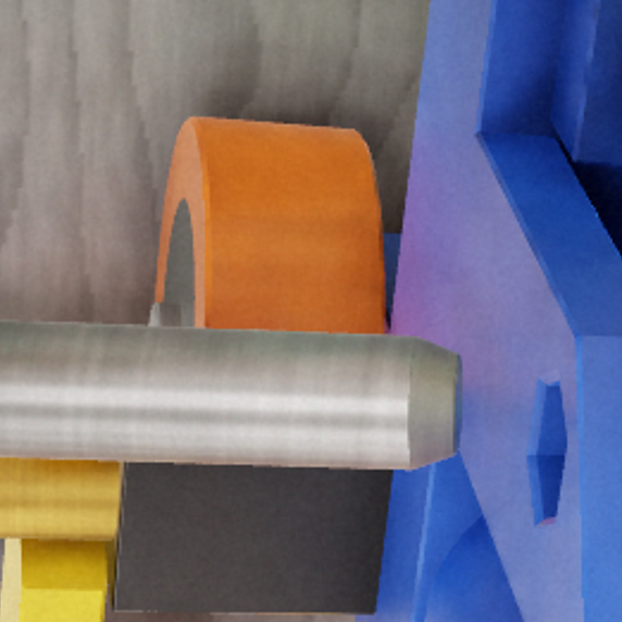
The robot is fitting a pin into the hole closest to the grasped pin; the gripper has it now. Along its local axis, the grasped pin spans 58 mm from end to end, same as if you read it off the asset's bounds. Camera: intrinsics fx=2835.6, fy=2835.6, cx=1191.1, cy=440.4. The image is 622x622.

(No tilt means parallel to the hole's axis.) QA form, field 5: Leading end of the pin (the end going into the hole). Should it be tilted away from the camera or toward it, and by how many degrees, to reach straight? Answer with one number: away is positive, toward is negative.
16°
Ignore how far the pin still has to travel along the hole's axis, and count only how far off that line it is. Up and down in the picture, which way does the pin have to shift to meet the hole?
Down
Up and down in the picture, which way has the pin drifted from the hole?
Up
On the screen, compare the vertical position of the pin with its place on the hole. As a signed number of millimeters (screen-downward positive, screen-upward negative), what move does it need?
+2.5 mm
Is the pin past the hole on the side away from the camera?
No
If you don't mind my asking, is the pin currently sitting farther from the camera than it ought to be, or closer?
closer
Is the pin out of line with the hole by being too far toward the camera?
Yes
